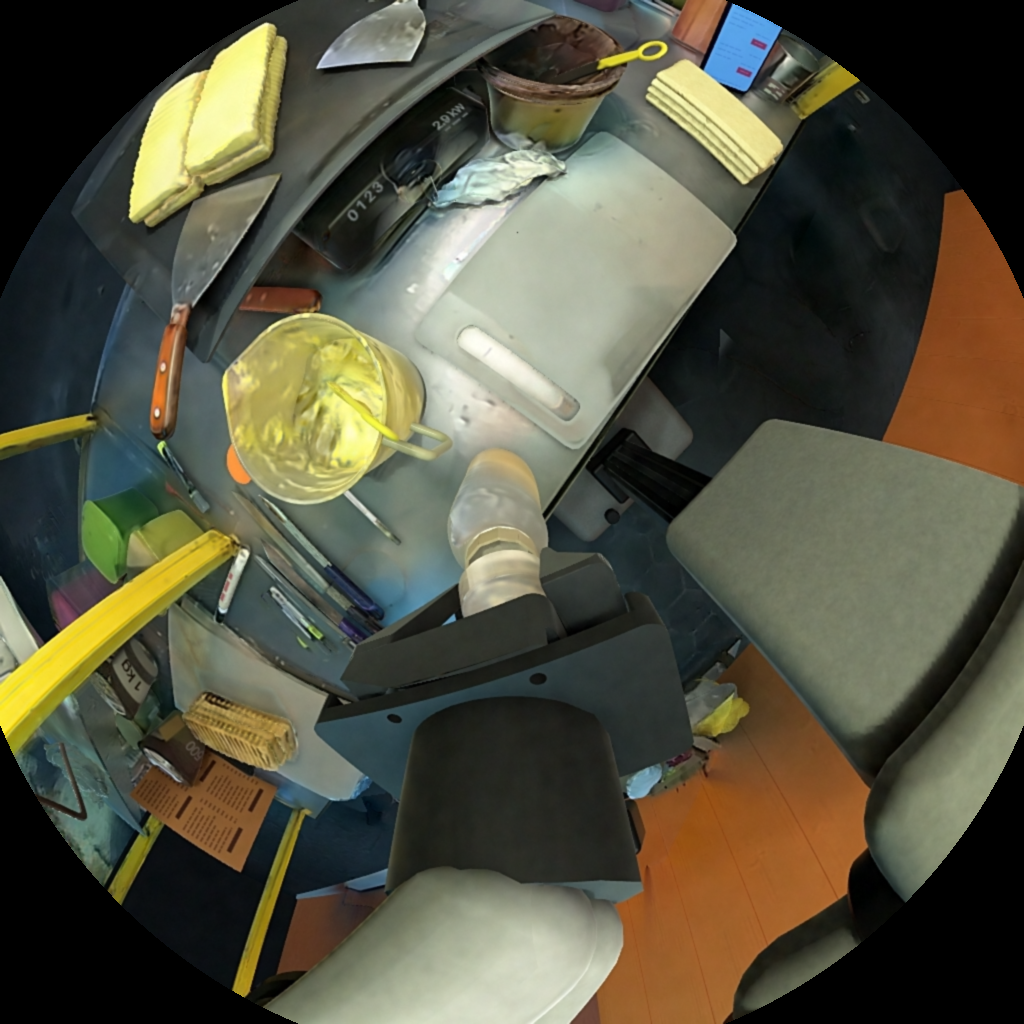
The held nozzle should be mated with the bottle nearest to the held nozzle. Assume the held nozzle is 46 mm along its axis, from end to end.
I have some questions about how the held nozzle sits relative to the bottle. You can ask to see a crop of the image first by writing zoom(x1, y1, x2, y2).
zoom(440, 500, 590, 650)
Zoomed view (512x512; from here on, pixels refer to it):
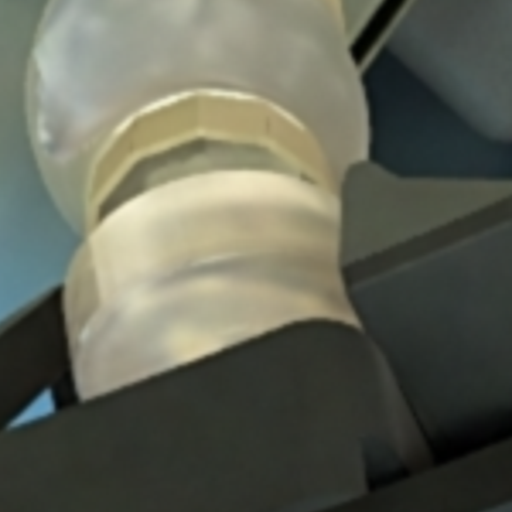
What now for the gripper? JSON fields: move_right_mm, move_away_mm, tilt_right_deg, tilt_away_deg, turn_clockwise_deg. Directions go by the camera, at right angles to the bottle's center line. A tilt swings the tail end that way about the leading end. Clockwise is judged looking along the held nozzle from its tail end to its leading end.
{"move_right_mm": -0.3, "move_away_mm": 0.0, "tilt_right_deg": -6, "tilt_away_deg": -19, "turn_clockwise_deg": 0}
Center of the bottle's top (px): [214, 253]
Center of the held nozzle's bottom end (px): [217, 279]
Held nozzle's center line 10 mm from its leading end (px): [226, 333]
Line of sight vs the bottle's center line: 27°
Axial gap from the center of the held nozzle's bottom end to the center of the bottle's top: 8.0 mm
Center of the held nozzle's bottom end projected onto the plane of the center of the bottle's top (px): [217, 253]
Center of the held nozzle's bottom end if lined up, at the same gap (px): [215, 279]
